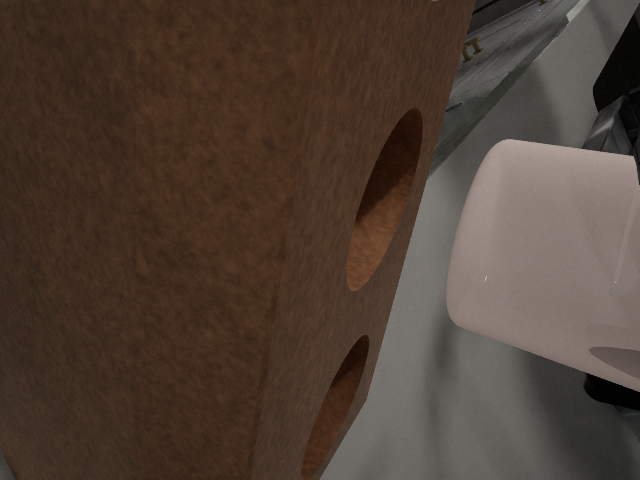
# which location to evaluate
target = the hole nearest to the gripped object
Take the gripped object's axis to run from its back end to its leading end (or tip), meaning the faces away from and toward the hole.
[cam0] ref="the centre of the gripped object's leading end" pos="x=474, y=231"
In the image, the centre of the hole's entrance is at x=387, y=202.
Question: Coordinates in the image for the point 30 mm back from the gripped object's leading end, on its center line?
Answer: x=614, y=266
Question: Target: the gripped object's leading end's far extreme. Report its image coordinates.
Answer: x=489, y=235
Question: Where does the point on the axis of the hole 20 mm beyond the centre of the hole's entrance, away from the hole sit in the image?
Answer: x=466, y=229
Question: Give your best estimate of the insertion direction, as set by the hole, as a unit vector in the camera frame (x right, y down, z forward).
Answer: [-0.89, -0.34, 0.31]
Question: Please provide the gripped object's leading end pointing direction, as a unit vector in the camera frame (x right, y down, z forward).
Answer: [-0.87, -0.25, 0.42]
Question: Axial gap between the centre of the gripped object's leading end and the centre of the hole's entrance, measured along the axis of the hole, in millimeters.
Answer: 22 mm
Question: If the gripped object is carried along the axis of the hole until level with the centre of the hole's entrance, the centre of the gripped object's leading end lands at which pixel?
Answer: x=387, y=201
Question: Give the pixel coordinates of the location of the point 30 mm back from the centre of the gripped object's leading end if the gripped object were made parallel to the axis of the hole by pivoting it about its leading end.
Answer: x=609, y=277
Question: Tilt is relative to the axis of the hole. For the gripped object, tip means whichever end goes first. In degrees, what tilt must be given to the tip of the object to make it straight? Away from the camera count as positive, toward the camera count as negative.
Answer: -7°
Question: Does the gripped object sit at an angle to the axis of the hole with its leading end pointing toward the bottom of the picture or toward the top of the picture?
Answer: down
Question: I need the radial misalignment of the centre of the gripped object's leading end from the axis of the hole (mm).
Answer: 0 mm
